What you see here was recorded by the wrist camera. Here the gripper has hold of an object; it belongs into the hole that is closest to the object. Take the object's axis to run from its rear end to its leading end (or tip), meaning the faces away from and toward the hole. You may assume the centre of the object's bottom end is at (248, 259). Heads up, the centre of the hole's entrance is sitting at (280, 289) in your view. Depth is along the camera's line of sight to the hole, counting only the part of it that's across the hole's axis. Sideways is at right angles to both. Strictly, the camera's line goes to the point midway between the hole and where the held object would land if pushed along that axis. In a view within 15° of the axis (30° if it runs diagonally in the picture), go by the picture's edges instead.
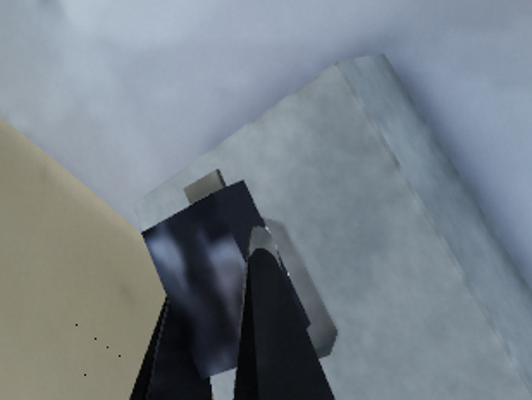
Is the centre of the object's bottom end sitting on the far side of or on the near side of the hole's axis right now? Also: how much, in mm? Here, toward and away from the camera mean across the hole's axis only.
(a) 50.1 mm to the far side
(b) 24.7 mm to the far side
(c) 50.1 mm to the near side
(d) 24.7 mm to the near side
d
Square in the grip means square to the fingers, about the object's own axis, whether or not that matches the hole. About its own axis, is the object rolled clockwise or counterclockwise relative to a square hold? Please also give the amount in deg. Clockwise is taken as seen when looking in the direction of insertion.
1.0° clockwise
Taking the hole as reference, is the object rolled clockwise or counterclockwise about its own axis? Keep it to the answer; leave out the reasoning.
clockwise
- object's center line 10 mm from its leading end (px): (216, 281)
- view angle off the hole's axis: 41.7°
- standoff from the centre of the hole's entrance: 30.8 mm
